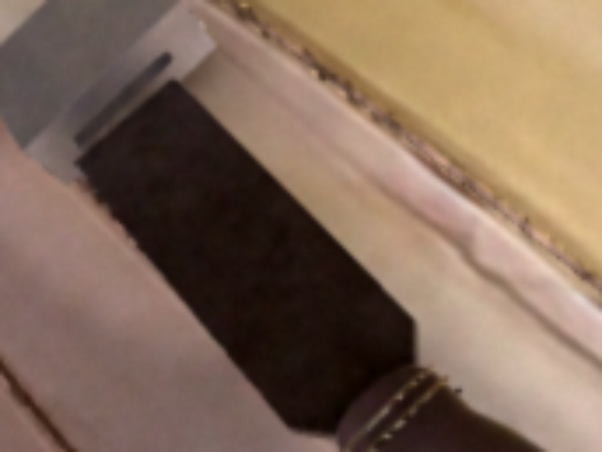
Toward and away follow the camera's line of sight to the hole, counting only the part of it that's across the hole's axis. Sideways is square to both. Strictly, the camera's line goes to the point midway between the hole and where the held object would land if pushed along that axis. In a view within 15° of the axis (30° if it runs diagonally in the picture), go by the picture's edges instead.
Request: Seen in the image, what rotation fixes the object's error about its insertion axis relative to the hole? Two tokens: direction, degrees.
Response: anticlockwise 5
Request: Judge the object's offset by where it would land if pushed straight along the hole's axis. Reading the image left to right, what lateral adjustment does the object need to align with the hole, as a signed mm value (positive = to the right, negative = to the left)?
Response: +3 mm
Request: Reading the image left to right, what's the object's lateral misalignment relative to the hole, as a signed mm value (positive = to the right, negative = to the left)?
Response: -3 mm
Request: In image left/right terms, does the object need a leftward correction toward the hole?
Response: No
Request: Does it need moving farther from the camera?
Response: No.
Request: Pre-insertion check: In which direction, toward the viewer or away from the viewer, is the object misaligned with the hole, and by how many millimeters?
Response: Away from the viewer, 3 mm
